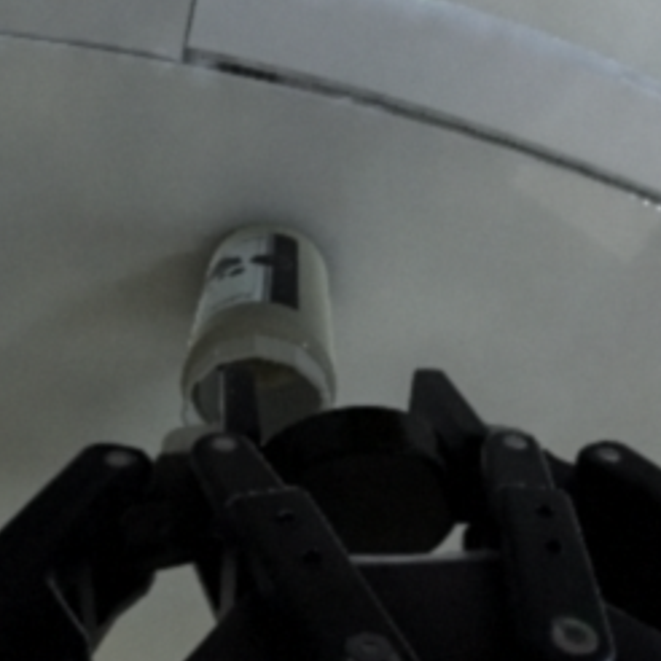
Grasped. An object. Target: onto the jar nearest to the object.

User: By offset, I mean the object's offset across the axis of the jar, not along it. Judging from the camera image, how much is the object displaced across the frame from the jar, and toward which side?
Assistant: 22 mm toward the right

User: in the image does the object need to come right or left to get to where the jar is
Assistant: left

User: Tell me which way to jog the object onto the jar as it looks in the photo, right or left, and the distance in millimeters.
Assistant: Left, 22 millimeters

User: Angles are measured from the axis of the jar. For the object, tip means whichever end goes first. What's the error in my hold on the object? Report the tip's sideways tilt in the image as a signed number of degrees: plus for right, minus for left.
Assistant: -5°

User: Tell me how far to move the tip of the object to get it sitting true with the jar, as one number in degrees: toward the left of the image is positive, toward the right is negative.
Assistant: -5°

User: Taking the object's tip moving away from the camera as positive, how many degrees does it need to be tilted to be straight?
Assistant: 9°

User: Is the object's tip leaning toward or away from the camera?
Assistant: It's leaning toward the camera.

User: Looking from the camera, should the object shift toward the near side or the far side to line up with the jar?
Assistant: Far side

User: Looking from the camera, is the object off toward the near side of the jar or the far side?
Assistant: Near side

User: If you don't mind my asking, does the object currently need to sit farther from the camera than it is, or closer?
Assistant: farther
